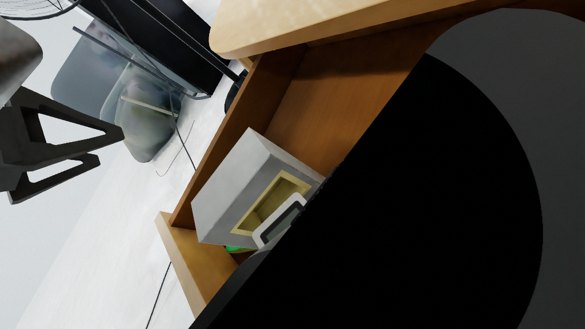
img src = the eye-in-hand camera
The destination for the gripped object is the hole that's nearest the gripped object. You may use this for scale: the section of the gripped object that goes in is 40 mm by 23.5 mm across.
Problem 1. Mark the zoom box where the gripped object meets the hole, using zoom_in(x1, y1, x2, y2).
zoom_in(190, 120, 350, 280)
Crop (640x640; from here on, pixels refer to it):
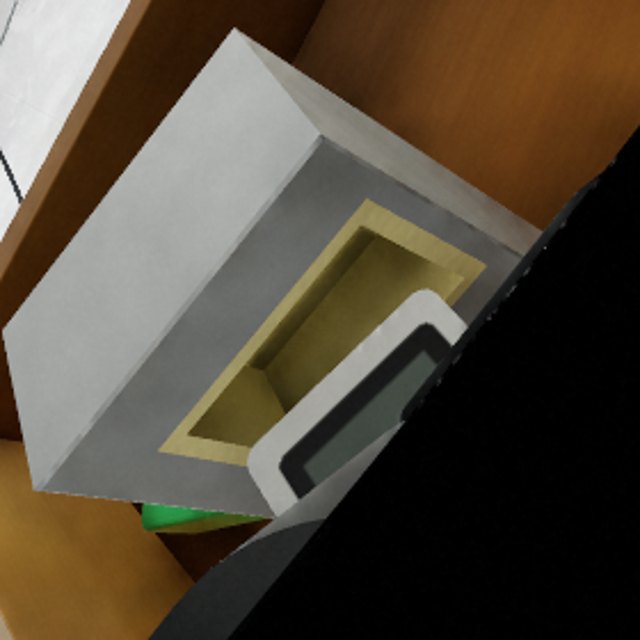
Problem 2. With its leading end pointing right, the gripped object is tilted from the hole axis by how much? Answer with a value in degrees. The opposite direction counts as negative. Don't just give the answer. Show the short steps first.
Leading end at [364, 389]
10 mm back along its center line: [398, 432]
If it were straight, that would be at [392, 433]
The difference has a component of 5.8 px right
At about 6.27 px/mm, that's 5.8 / 6.27 = 0.9 mm
Its back end leans asin(0.9 / 10) = 5° that way, so its leading end points left
Answer: -5
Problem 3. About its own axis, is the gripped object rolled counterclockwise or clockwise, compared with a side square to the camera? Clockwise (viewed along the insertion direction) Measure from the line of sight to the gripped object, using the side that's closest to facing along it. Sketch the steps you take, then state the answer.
Across its leading end, its midline runs from [279, 471] to [448, 309]
Square to the camera, that would run from [271, 466] to [452, 316]
So it's rolled about 9° counterclockwise
Answer: Counterclockwise
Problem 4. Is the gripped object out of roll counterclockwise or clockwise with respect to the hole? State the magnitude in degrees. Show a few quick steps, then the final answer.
Across its leading end, its midline runs from [279, 471] to [448, 309]
Matched to the hole, that would run from [296, 474] to [436, 301]
So it's rolled about 14° clockwise
Answer: 14 degrees clockwise
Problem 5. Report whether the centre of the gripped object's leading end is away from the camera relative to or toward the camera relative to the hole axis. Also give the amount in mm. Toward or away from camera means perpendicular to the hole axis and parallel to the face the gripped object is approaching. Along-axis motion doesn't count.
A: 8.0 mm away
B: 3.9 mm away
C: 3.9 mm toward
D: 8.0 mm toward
A
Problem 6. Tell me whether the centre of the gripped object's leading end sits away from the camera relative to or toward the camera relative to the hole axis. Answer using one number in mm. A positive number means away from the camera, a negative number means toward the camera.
8.0
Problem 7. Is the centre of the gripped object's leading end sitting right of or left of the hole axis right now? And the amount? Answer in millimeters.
1.5 mm right
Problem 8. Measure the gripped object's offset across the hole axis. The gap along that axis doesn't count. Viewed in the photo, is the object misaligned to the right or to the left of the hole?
Right
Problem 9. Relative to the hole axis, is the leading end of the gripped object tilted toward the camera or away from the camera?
Toward
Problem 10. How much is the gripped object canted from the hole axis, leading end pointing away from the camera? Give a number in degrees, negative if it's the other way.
-6
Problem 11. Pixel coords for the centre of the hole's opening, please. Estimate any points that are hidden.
[331, 352]
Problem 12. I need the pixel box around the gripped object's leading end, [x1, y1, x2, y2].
[242, 283, 469, 484]
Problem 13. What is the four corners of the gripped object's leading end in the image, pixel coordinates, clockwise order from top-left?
[242, 456], [423, 283], [469, 332], [312, 484]
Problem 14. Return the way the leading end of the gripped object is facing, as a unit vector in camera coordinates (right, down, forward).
[-0.58, -0.55, 0.60]
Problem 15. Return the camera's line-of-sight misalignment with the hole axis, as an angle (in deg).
52
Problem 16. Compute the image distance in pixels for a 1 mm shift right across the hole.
6.1
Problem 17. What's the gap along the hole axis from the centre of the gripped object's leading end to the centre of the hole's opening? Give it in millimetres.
4.1 mm
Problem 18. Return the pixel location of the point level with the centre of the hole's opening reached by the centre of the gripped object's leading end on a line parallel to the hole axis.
[354, 372]
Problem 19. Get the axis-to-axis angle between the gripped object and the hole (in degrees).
8
